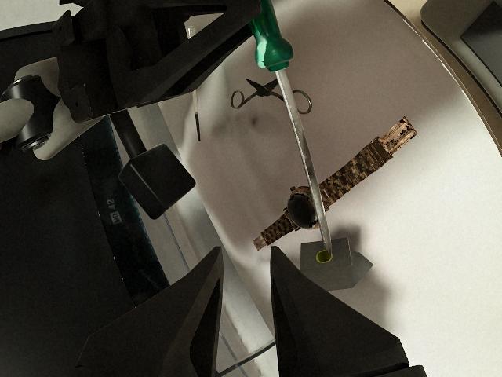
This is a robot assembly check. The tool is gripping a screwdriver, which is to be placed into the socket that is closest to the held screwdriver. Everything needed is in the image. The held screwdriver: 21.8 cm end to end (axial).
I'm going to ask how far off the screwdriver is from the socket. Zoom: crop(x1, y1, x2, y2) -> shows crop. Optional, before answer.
crop(290, 180, 390, 280)
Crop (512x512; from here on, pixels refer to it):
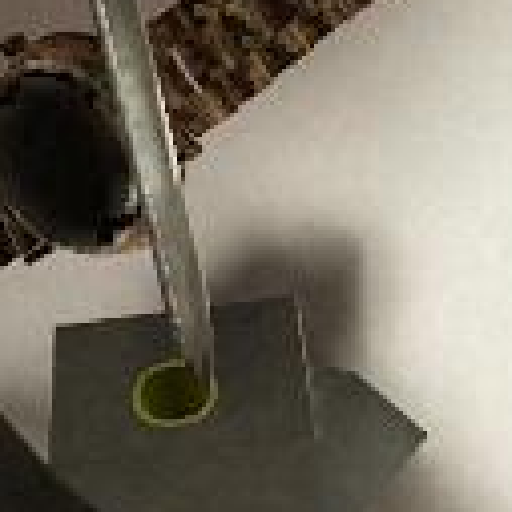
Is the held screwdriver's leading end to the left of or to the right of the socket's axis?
right
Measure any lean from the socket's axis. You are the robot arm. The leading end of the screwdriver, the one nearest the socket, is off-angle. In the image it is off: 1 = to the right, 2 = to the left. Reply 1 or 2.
1
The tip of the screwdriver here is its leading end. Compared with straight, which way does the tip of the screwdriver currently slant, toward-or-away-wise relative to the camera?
Toward the camera
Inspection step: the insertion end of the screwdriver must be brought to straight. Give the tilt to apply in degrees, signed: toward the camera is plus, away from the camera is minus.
-10°
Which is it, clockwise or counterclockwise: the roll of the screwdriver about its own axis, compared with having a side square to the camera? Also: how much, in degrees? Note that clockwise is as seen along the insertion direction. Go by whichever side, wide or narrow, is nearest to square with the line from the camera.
Unclear from this view: somewhere between 17 degrees clockwise and 14 degrees counterclockwise. I'd look again from closer, or from another side.
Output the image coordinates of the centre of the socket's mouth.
(174, 392)
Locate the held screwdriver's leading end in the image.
(205, 391)
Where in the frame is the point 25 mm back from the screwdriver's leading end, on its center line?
(171, 236)
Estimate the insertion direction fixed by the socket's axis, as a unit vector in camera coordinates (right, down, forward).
[0.29, 0.81, 0.51]
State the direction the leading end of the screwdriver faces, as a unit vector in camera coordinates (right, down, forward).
[0.32, 0.88, 0.35]
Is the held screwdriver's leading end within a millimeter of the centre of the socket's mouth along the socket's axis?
yes
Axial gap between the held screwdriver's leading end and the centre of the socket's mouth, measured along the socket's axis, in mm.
0.7 mm
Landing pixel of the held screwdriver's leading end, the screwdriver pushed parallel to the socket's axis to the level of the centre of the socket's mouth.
(205, 394)
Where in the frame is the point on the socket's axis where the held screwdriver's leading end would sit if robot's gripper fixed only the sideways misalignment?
(174, 389)
